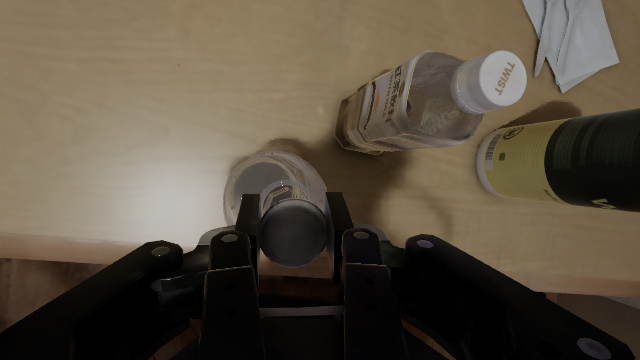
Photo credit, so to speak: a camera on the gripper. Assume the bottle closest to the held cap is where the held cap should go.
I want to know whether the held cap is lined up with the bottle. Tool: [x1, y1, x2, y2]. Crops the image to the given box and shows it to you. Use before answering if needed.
[230, 150, 350, 270]
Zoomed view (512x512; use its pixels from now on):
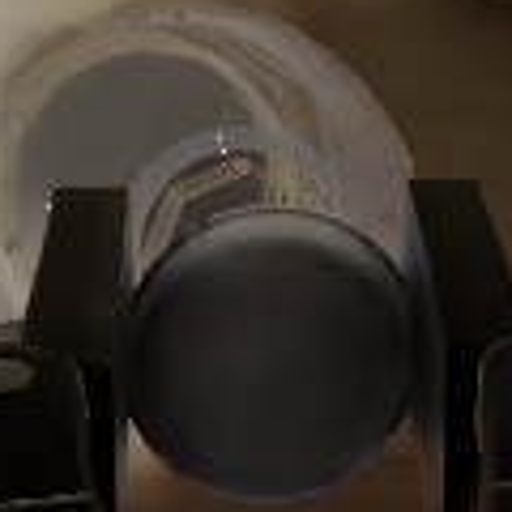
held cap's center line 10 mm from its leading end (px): [275, 362]

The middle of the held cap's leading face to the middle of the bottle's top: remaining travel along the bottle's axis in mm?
Can't tell exactly when looking along the axis: probably 26 to 46 mm. A look from the side would settle it.
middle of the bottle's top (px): [248, 263]
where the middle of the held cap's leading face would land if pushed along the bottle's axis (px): [228, 303]
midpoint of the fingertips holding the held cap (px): [269, 271]
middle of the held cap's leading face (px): [272, 346]

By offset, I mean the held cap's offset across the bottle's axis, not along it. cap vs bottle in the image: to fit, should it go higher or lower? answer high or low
high

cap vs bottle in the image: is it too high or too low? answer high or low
low
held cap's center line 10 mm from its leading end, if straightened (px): [289, 364]

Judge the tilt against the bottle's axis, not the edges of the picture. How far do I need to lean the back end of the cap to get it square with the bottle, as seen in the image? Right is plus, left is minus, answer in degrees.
7.6°
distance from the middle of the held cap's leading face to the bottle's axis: 5.3 mm
